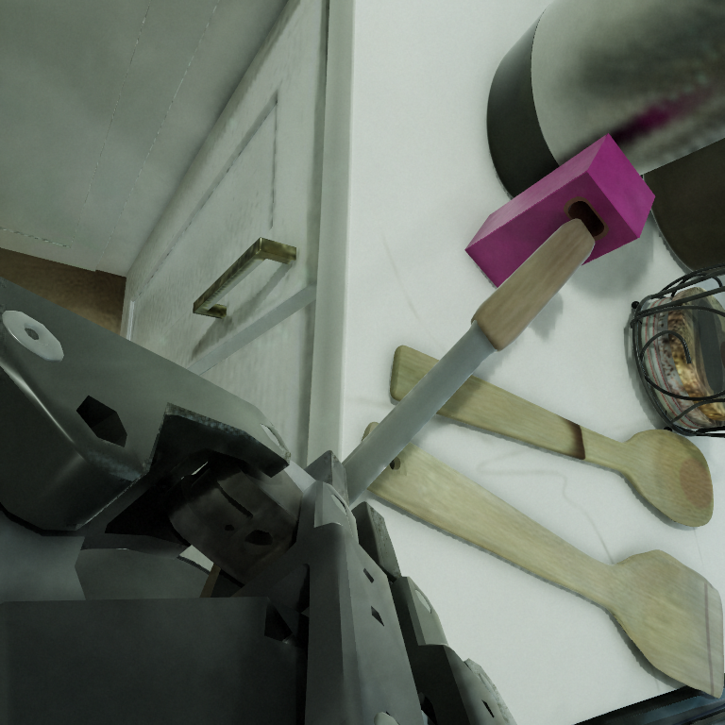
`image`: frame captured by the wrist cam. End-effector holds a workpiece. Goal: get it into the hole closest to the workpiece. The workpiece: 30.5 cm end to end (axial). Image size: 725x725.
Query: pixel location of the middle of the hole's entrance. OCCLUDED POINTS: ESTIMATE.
(585,219)
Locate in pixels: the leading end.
(583,232)
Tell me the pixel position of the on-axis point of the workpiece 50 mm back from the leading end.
(537,280)
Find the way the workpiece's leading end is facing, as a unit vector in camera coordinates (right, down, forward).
[0.63, -0.55, 0.55]
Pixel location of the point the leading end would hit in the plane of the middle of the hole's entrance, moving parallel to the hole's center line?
(586,226)
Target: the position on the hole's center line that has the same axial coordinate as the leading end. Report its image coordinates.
(582,225)
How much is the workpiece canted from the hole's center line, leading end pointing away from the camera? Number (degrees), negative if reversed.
4
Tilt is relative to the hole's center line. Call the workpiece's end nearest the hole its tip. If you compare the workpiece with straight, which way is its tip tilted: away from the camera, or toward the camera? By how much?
Away from the camera, 4 degrees
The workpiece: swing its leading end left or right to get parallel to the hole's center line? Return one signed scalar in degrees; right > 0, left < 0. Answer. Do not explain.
-9
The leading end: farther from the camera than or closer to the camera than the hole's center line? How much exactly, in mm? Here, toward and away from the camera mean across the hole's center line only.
farther, 4 mm
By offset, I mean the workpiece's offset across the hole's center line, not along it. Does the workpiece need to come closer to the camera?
Yes.
